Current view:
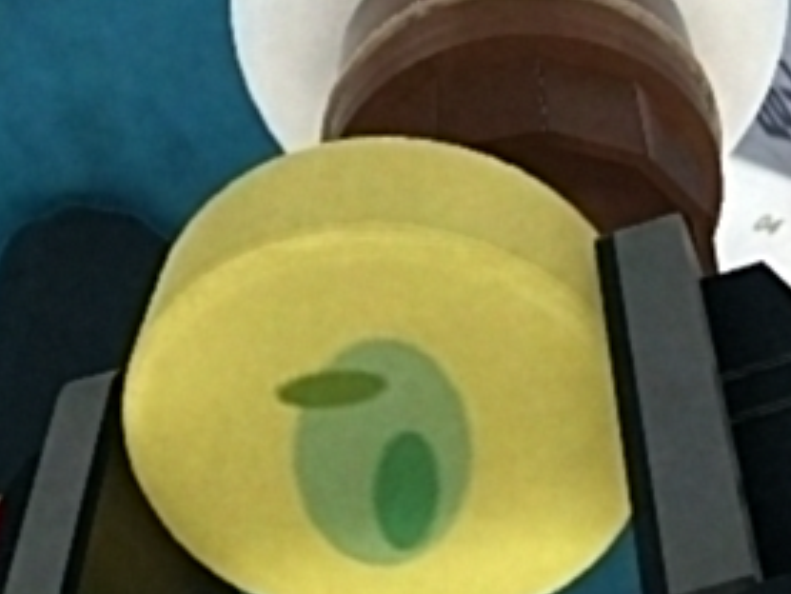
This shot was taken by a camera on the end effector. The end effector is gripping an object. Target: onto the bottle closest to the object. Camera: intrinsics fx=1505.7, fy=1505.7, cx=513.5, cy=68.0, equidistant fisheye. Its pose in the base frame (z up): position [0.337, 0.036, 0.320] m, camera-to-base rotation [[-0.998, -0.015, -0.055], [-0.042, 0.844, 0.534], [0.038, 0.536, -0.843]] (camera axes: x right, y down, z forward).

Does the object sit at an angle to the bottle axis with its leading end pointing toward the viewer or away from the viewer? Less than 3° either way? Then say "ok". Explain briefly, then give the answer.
Leading end at (395, 342)
10 mm back along its center line: (386, 418)
If it were straight, that would be at (393, 429)
The difference has a component of 10.0 px toward the viewer
At about 8.91 px/mm, that's 10.0 / 8.91 = 1.1 mm
Its tail end leans asin(1.1 / 10) = 6° that way, so its leading end points away from the viewer
Final answer: away
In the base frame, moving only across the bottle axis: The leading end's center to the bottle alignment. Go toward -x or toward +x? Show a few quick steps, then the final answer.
Move to the right ≈ 11.6 mm, along [-1.00, -0.04, 0.00]
Move away from the viewer ≈ 2.2 mm, along [-0.04, 1.00, 0.00]
x: 11.6 × -1.0 + 2.2 × -0.04 = -11.7 mm
Final answer: -x
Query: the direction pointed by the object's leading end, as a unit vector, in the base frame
[-0.05, 0.11, -0.99]
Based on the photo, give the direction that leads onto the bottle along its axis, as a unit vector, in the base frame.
[0.00, 0.00, -1.00]
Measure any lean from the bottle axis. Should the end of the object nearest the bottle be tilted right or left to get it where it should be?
left
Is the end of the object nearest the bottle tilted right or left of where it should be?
right
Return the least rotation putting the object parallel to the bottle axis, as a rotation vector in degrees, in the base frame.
[-6, -3, 0]
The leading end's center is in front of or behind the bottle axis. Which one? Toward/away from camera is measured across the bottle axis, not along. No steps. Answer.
in front
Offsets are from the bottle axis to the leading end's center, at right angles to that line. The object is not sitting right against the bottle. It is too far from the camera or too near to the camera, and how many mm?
Too near to the camera, by 2.2 mm.
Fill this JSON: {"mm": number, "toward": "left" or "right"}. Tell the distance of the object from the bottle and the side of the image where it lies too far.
{"mm": 11.6, "toward": "left"}
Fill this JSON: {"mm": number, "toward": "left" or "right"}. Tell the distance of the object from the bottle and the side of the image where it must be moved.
{"mm": 11.6, "toward": "right"}
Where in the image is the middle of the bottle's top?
(530, 290)
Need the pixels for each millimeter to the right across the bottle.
11.3
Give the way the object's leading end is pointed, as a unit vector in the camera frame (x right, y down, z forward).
[0.01, -0.44, 0.90]
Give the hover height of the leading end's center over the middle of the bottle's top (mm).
8.9
